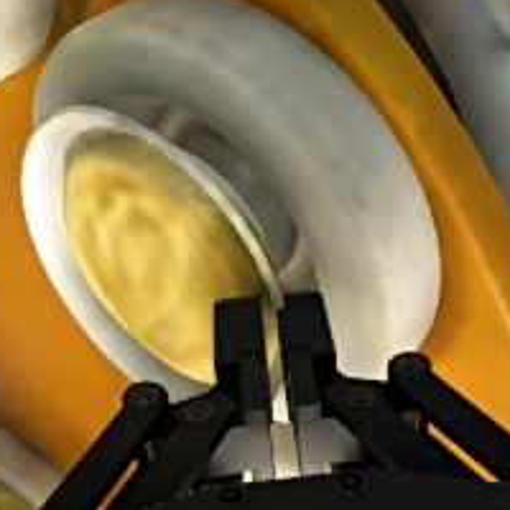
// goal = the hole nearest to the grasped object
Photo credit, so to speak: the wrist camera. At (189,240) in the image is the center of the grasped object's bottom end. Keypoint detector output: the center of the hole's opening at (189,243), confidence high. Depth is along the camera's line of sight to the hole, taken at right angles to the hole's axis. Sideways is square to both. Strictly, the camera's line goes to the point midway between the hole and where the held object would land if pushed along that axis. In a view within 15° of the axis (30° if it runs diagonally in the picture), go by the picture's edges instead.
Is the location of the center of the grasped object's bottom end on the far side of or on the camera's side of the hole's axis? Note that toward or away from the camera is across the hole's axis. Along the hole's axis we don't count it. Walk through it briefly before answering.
Leading end at (189,240), hole at (189,243)
Gap along the axis ≈ 2.4 mm
Pushed straight in, it lands at (197,234)
Its miss has a component of 11.4 px towards the camera
Scale that way ≈ 2.46 px/mm
Offset = 11.4 / 2.46 = 4.6 mm
So: camera's side
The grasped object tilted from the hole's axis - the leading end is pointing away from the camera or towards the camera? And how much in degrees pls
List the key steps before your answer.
If it were straight, the grasped object would be seen about 58° from end-on
It's seen about 56° from end-on
Its tail end leans 58 - 56 = 2° towards the camera, so its leading end points away from the camera
So: away, 2°
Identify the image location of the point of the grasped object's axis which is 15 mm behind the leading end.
(140,276)
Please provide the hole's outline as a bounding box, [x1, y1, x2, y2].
[81, 98, 320, 372]
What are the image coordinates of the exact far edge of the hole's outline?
(129,287)
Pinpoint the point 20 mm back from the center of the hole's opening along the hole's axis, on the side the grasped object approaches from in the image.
(123,292)
